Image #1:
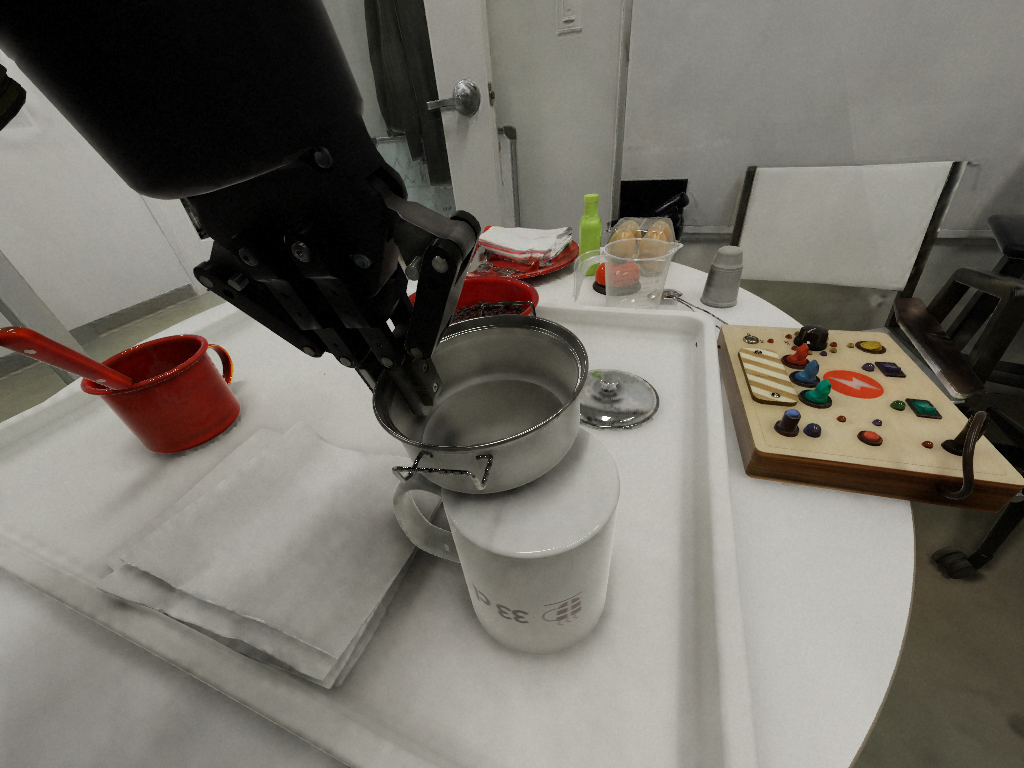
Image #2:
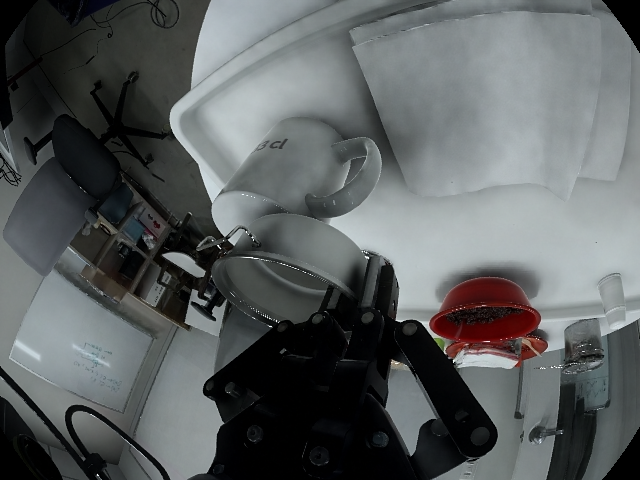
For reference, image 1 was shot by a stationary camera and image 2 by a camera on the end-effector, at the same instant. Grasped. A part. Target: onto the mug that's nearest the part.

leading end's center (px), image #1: (494, 426)
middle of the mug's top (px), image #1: (528, 472)
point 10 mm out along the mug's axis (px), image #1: (527, 457)
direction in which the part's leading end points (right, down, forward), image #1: [0.16, 0.77, 0.61]
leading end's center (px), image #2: (305, 258)
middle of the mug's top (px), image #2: (261, 236)
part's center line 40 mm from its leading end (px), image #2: (285, 310)
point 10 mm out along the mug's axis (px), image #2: (255, 248)
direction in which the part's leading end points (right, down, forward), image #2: [0.27, -0.74, 0.62]
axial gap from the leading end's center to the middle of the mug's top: 3.6 mm
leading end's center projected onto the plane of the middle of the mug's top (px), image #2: (307, 254)
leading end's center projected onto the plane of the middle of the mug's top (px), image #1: (495, 431)

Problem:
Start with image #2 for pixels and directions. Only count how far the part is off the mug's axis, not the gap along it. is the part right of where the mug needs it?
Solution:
yes

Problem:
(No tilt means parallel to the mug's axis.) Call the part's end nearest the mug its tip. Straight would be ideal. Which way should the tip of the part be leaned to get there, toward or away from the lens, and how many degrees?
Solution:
Toward the lens, 5°

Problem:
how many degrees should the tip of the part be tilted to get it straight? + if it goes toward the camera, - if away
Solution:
+5°

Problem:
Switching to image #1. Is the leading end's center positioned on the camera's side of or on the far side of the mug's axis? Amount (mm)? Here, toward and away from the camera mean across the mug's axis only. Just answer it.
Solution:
far side, 30.8 mm

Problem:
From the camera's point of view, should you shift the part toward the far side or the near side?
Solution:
The near side
